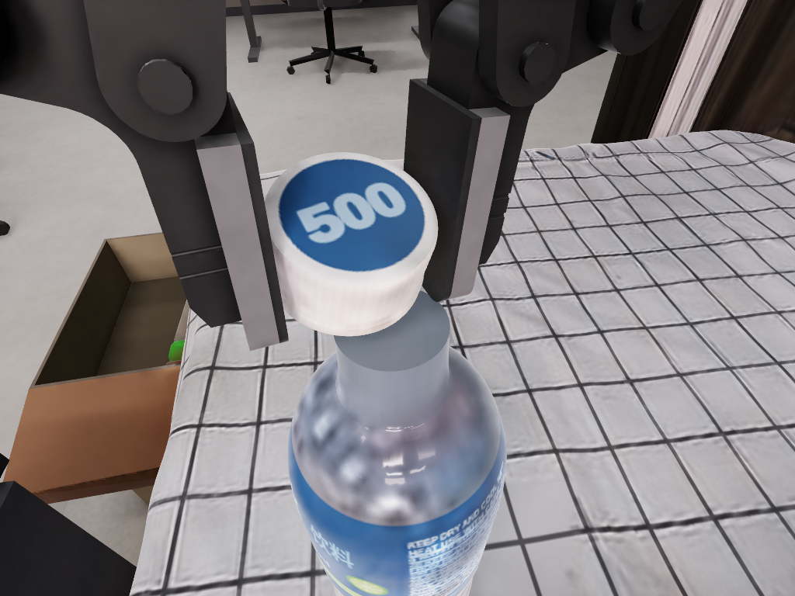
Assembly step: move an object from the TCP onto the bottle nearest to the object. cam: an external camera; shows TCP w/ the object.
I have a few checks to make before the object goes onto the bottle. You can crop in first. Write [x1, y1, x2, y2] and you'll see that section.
[170, 60, 510, 400]
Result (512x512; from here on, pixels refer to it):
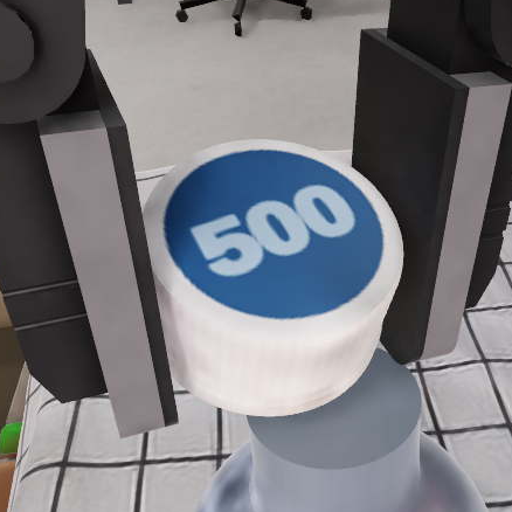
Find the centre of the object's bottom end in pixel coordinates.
(265, 312)
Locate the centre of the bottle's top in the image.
(333, 398)
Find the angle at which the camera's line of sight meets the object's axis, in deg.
34.3
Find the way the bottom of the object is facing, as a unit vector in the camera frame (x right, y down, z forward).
[-0.18, 0.50, 0.85]
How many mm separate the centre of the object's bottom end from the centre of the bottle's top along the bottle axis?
12.3 mm
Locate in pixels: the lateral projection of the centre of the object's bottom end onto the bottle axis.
(330, 333)
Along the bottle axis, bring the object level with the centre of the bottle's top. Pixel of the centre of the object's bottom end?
(273, 376)
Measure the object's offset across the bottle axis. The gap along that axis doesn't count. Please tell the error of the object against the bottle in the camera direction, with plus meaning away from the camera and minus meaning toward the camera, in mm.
+5.6 mm
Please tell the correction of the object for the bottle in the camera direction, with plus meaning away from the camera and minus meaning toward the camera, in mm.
-5.6 mm
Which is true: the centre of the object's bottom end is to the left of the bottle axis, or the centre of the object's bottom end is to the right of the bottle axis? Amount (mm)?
8.3 mm left
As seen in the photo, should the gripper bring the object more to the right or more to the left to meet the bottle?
It should bring it more to the right.
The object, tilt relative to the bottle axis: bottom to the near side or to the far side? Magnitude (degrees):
17.1 deg to the far side
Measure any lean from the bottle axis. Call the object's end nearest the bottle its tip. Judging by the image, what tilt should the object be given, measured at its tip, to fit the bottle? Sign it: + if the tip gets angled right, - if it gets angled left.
9.6°
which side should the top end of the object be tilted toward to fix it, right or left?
left
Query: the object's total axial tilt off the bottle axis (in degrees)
19.5
